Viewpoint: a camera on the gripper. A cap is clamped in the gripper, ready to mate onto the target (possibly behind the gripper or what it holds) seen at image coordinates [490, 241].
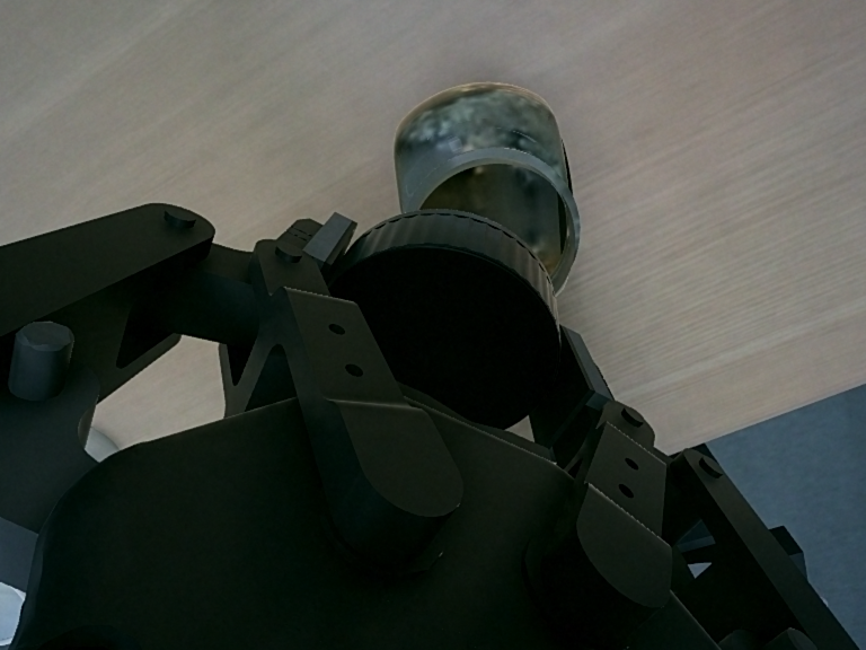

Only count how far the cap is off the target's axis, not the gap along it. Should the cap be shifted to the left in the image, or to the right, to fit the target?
It should be shifted to the right.
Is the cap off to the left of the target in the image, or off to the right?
It's off to the left.
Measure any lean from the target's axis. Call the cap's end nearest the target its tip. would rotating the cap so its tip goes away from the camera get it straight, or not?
yes
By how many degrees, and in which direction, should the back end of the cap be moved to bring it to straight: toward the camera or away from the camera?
6°, toward the camera
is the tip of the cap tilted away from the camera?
no
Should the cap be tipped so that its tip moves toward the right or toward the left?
Its tip should move toward the left.
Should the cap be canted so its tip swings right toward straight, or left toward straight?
Left
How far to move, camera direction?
5.3 mm toward the camera.
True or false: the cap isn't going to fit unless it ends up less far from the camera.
True
